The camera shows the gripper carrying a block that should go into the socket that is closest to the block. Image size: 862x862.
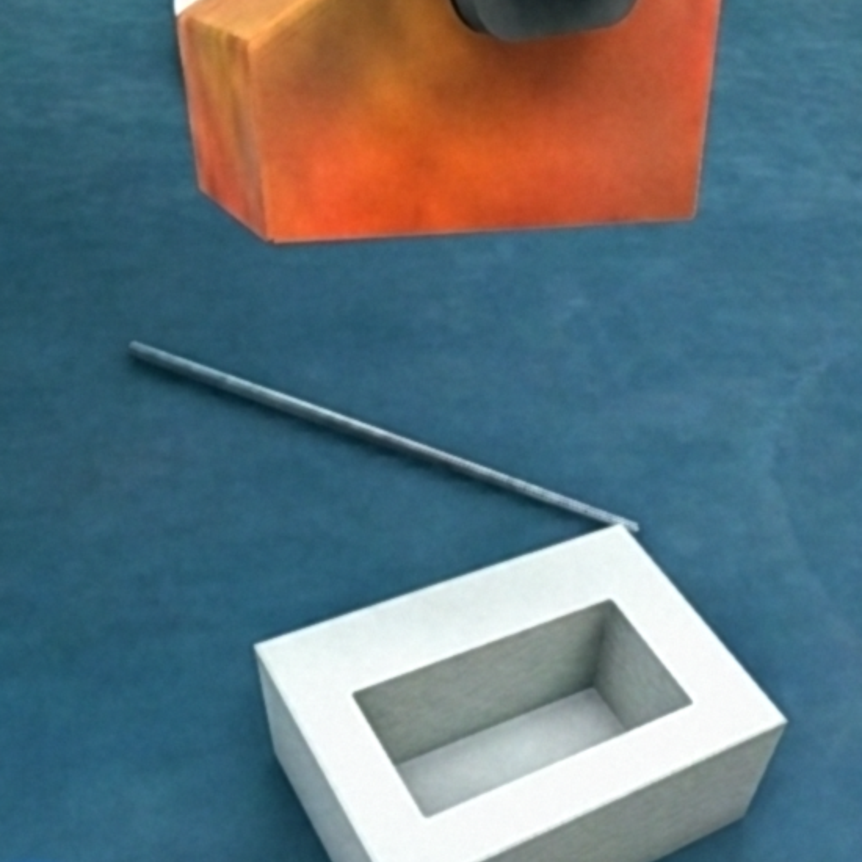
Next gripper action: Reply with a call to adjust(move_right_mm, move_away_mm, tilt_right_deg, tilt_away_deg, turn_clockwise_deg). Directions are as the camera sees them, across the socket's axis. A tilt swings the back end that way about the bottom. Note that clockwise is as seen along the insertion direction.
adjust(18.7, -3.6, 3, -16, -2)
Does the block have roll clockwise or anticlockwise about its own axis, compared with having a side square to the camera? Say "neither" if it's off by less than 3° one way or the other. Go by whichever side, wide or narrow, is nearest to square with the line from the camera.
anticlockwise
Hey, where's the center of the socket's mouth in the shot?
(526, 698)
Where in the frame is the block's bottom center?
(453, 203)
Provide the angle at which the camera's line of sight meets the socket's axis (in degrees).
38.4°
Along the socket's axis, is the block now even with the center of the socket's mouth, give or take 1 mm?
no
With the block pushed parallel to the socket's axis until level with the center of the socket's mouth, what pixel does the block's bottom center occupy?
(442, 679)
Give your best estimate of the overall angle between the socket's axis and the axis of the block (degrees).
16.1°
